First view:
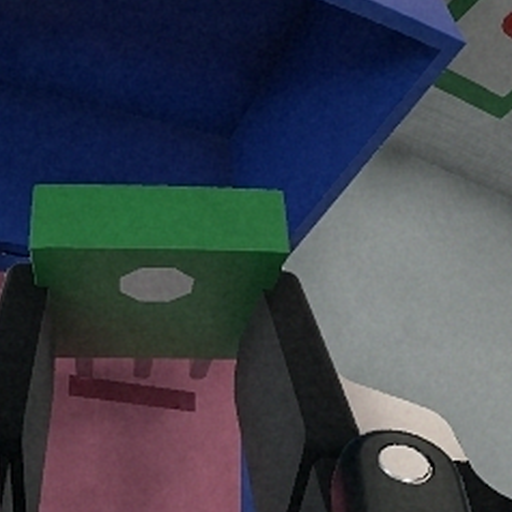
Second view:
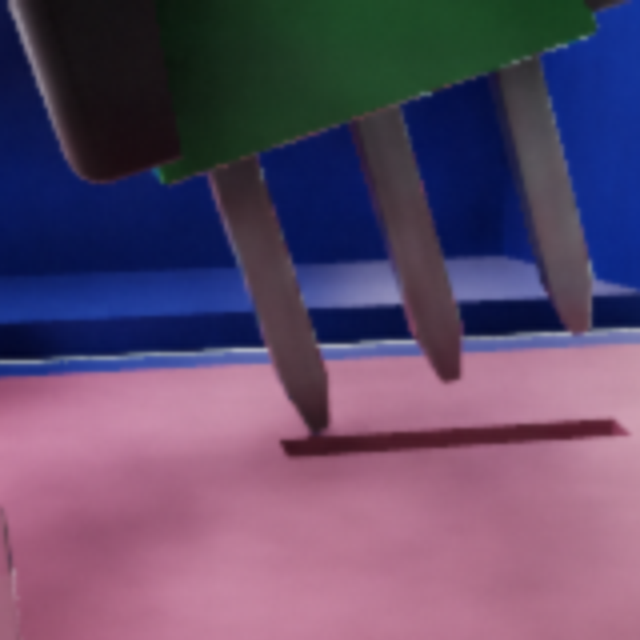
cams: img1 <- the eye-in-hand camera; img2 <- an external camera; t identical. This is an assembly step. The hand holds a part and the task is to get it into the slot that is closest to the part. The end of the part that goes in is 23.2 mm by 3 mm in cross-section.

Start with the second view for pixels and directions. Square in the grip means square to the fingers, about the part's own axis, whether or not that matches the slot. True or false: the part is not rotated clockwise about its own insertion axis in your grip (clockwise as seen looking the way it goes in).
True
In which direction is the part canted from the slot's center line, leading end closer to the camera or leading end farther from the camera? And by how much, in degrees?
Farther, 4°
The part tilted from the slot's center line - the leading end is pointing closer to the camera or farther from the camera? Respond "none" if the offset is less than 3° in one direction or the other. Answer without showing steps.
Farther
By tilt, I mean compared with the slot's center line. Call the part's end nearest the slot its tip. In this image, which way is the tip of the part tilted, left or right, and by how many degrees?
Right, 16 degrees
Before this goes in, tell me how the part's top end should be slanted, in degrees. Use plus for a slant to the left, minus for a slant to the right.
-16°
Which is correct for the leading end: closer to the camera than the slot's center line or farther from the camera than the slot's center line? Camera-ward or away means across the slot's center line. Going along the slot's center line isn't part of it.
Farther
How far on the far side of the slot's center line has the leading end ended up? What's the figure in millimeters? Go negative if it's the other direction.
2
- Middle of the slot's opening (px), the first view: (133, 393)
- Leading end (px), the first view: (140, 376)
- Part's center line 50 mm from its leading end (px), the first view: (158, 233)
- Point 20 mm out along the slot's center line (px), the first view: (173, 358)
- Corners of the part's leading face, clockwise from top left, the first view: (81, 371), (199, 372), (200, 382), (81, 381)
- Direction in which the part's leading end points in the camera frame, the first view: [-0.07, 0.32, 0.94]
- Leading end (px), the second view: (451, 380)
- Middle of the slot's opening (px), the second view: (457, 437)
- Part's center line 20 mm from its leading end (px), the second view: (368, 99)
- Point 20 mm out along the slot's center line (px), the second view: (461, 145)
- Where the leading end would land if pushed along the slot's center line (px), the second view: (451, 427)
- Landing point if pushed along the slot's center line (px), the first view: (134, 382)
